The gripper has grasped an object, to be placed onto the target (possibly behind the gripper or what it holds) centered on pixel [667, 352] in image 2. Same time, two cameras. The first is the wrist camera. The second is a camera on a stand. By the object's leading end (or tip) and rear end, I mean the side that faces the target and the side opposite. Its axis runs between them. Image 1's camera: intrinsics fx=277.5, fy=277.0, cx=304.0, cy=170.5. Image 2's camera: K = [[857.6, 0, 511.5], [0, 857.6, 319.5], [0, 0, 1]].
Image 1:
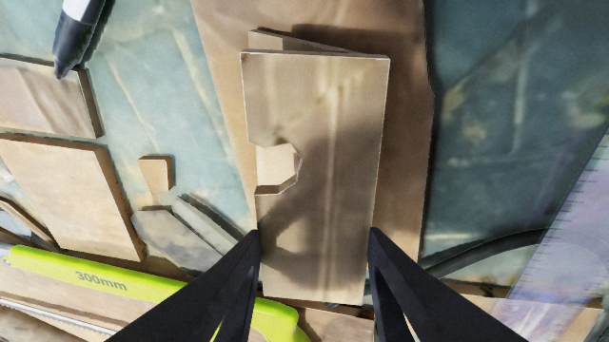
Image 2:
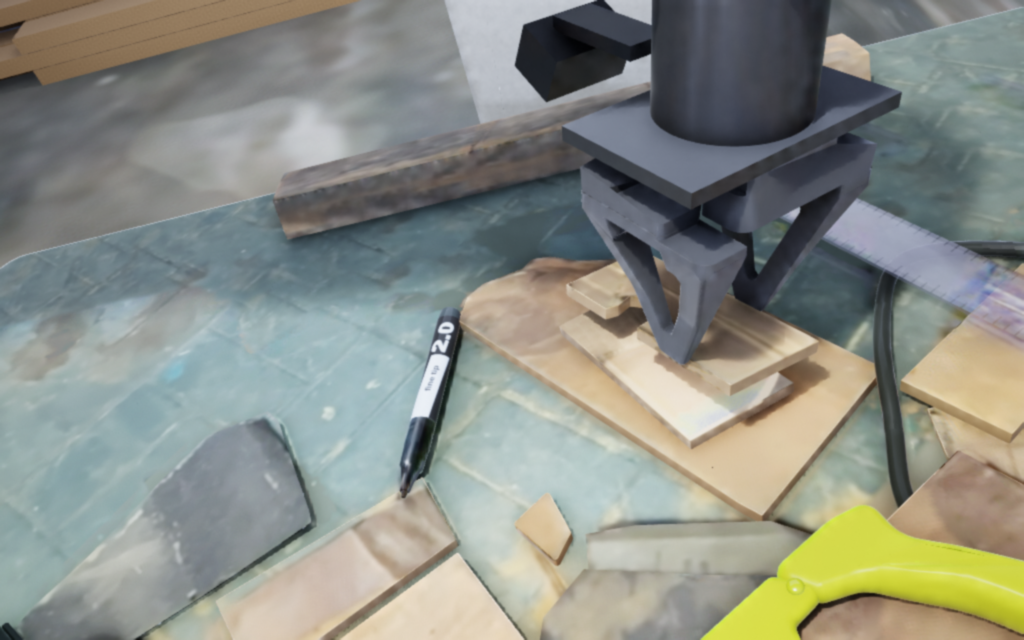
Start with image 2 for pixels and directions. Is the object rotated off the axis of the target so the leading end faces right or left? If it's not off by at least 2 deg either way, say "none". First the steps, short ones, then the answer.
Leading end at (682, 321)
10 mm back along its center line: (681, 303)
If it were straight, that would be at (680, 306)
The difference has a component of 2.0 px right
At about 2.32 px/mm, that's 2.0 / 2.32 = 0.9 mm
Its rear end leans asin(0.9 / 10) = 5° that way, so its leading end points left
Answer: left
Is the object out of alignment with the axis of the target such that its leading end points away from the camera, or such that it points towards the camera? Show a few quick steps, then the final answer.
If it were straight, the object would be seen about 44° from end-on
It's seen about 55° from end-on
Its rear end leans 55 - 44 = 11° away from the camera, so its leading end points towards the camera
Answer: towards
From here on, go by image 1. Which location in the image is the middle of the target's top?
(309, 158)
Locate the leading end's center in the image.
(313, 195)
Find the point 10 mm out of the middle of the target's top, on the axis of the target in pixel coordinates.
(305, 169)
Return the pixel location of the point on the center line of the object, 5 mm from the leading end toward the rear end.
(313, 202)
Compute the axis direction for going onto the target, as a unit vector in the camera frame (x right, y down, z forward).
[0.22, -0.50, 0.84]
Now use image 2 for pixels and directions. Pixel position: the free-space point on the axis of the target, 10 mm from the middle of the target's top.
(665, 337)
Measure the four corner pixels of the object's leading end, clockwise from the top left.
(566, 295), (639, 258), (816, 351), (737, 402)
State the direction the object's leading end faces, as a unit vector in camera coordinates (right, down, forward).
[0.13, 0.82, 0.56]
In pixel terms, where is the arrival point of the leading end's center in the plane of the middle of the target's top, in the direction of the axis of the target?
(685, 351)
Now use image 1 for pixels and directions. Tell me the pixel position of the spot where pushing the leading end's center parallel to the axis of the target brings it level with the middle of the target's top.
(322, 170)
